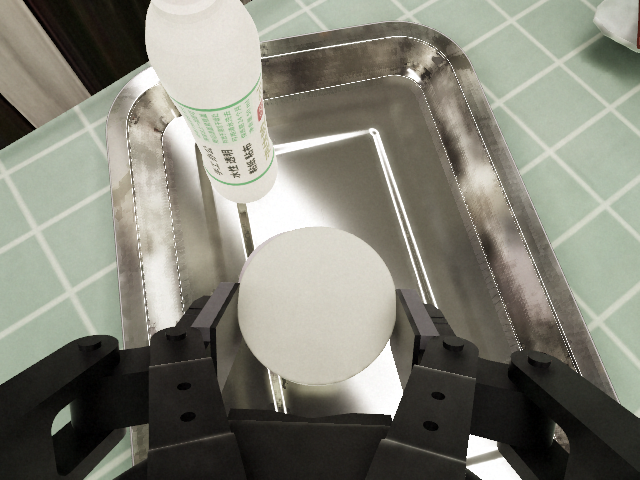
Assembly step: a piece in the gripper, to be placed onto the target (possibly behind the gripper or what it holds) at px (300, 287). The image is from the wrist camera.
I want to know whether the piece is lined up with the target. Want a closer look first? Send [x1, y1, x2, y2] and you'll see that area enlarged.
[160, 180, 430, 450]
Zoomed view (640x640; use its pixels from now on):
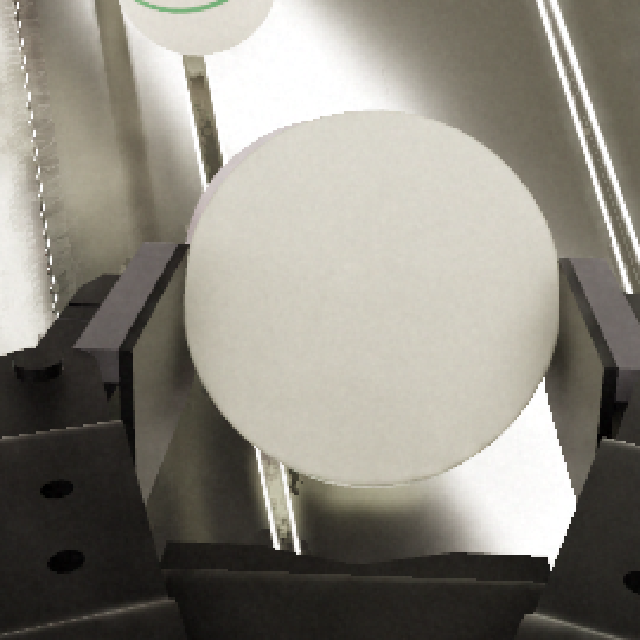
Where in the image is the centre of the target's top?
(333, 255)
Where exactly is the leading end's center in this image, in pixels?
(372, 301)
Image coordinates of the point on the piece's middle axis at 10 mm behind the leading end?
(372, 287)
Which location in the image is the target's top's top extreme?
(335, 116)
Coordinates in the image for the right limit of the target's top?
(483, 256)
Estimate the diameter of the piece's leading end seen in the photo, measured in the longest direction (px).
355 px
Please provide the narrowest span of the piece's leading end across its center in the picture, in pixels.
351 px
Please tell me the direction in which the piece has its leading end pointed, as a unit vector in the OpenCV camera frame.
[0.00, 0.33, 0.94]
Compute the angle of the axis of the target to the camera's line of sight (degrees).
14°
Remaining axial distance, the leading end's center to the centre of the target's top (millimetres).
Hard to tell from nearly end-on: about 0 to 11 mm. A look from the side would help.
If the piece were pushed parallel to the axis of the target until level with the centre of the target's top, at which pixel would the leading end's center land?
(372, 303)
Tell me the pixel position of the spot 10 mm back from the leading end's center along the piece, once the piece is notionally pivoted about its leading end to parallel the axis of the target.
(372, 287)
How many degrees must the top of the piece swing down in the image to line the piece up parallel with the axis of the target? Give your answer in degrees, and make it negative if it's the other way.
-1
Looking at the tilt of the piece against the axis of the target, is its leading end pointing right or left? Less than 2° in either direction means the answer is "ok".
ok
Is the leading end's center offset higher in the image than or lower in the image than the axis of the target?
lower
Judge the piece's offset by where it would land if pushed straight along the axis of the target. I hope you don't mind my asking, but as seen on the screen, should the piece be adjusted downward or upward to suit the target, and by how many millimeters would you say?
Upward, 7 mm
